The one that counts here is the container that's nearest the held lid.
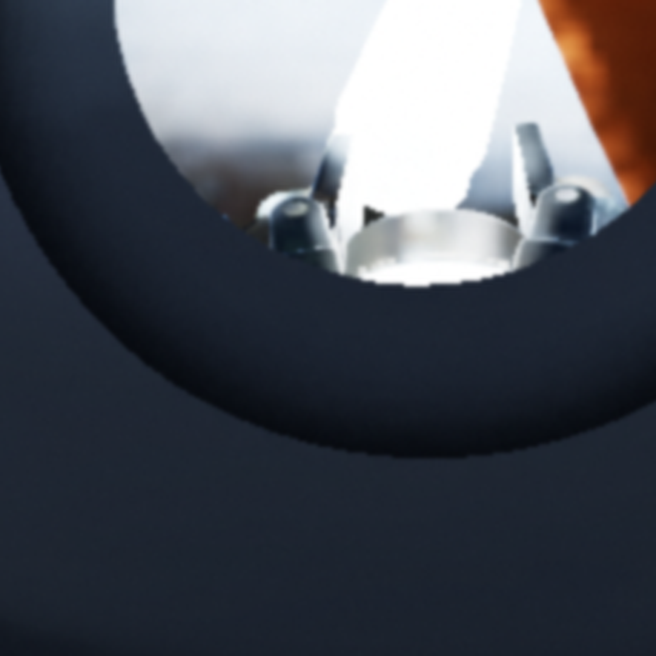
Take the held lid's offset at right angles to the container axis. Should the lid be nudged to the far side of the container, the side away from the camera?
Yes
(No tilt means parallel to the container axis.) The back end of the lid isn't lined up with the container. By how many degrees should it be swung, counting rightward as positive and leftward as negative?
-15°
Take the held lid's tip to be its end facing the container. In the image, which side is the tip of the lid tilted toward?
Left
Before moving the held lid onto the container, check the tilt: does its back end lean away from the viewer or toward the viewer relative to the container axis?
away
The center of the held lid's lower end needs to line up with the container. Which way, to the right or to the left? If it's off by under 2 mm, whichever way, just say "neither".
left
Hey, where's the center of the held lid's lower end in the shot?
(437, 258)
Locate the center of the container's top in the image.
(396, 172)
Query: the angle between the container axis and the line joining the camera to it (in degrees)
51 degrees
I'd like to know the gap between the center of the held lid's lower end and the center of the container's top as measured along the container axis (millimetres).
26 mm
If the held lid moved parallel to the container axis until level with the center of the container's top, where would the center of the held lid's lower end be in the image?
(460, 178)
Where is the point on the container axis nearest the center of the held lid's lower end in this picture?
(367, 249)
